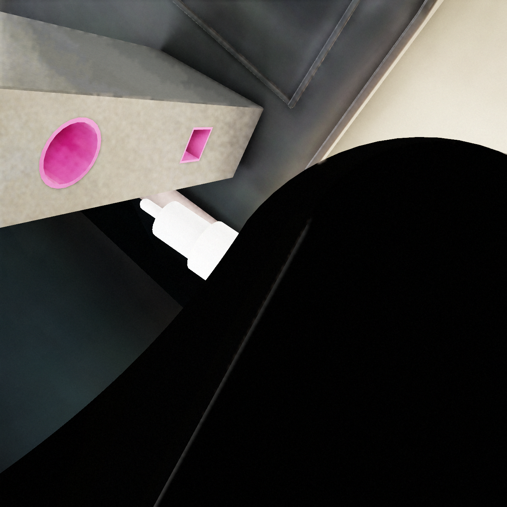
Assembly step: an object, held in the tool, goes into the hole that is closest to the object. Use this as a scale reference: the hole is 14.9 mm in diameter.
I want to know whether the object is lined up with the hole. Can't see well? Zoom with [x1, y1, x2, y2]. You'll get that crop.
[0, 50, 260, 310]
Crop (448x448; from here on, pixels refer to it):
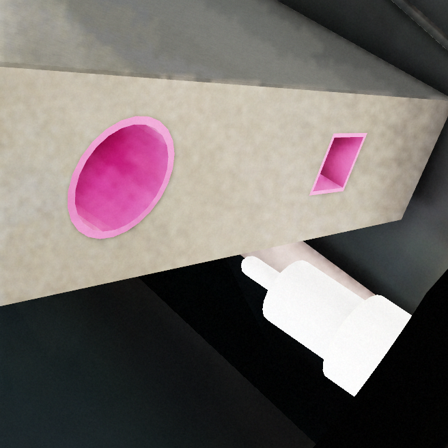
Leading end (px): [243, 261]
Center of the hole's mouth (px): [123, 179]
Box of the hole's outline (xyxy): [74, 124, 168, 231]
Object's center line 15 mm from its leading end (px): [336, 323]
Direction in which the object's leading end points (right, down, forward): [-0.80, -0.53, 0.26]
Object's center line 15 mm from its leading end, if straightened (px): [338, 323]
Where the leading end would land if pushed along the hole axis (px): [140, 192]
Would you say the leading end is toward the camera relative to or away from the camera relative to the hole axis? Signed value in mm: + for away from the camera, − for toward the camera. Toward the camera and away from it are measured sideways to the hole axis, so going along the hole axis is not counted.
4.4
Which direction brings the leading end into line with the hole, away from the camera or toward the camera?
Toward
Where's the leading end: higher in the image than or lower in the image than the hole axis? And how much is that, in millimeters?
Lower, 0.3 mm
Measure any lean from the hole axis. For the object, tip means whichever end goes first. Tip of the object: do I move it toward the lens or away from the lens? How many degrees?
Toward the lens, 2°
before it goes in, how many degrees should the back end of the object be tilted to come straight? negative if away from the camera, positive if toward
-2°
